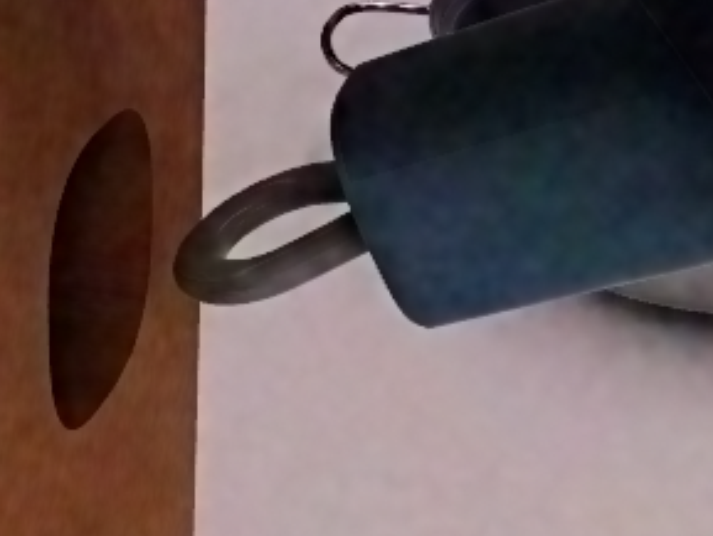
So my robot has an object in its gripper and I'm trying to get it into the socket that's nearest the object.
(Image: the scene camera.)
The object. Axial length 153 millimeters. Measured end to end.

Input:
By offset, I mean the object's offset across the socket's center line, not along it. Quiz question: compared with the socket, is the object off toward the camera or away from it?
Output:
Away from it
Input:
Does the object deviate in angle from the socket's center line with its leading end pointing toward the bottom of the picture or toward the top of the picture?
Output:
Down
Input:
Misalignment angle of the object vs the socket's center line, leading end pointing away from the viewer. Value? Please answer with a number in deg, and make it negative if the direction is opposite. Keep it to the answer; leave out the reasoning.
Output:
13.9
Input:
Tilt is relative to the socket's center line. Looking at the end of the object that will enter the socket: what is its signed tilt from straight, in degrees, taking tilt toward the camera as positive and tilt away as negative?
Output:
-13.9°
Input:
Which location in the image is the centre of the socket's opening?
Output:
[104, 268]
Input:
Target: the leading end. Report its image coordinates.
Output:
[180, 257]
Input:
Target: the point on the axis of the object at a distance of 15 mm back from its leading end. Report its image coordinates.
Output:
[426, 188]
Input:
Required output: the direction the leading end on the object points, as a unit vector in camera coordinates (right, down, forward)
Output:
[-0.83, 0.17, 0.52]
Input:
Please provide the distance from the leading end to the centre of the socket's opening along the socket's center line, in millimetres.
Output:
2.2
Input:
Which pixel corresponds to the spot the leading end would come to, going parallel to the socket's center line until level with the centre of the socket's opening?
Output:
[142, 251]
